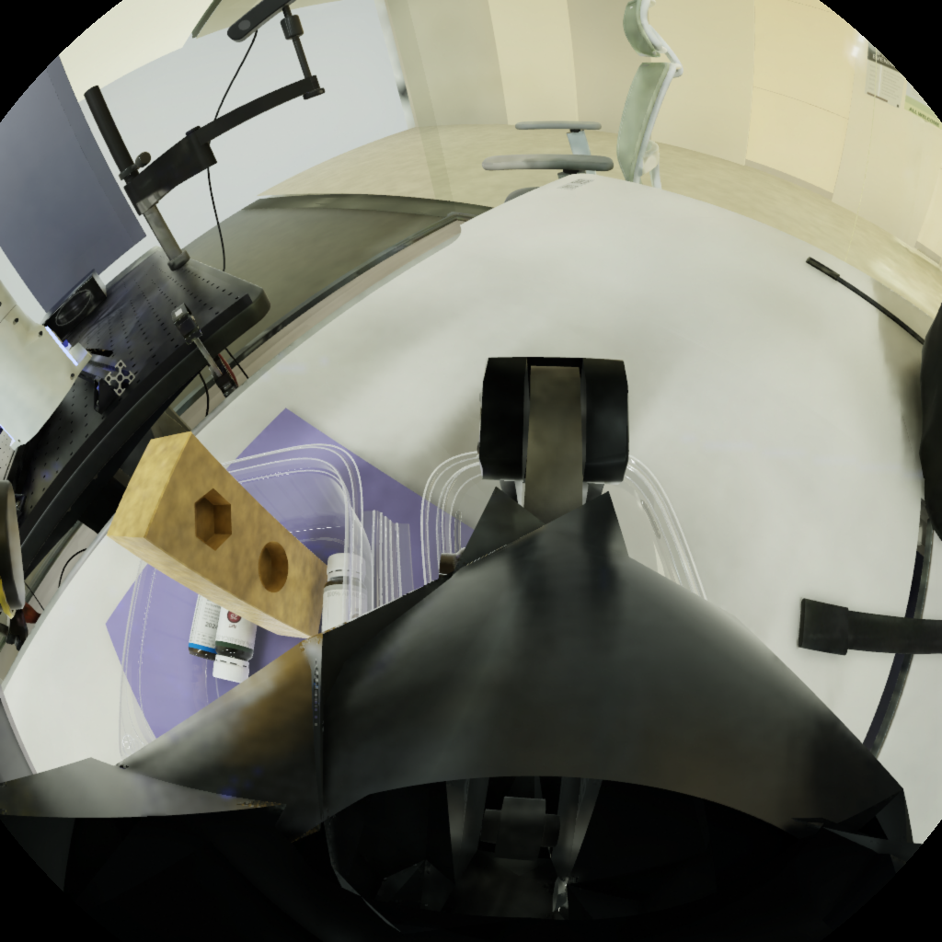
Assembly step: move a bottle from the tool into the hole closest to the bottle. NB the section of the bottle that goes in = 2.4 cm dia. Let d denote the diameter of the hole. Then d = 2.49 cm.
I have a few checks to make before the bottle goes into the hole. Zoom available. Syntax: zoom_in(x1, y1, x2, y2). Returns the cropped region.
zoom_in(240, 430, 520, 710)
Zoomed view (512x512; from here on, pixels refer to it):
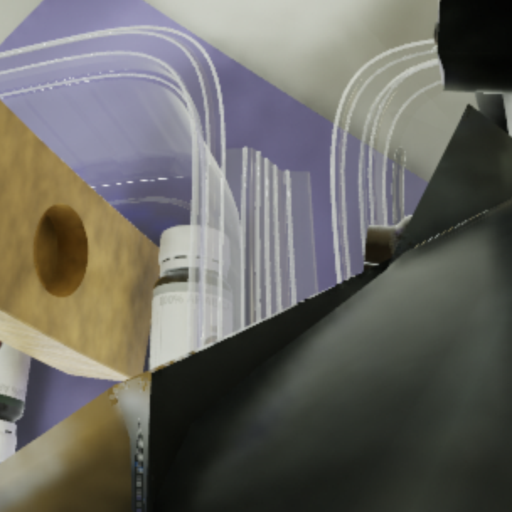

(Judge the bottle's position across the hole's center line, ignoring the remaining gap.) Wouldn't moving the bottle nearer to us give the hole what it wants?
Yes

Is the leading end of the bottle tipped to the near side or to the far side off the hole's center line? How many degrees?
8° to the near side

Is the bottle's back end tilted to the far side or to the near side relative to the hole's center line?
Far side

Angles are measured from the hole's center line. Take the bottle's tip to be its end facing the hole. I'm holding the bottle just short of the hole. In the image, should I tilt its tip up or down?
Down

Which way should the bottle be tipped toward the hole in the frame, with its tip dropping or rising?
dropping
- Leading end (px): (367, 264)
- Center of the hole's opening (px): (62, 250)
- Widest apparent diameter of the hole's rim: 94 px
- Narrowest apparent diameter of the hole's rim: 55 px
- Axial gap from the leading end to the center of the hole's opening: 82.3 mm
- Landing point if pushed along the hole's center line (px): (71, 258)
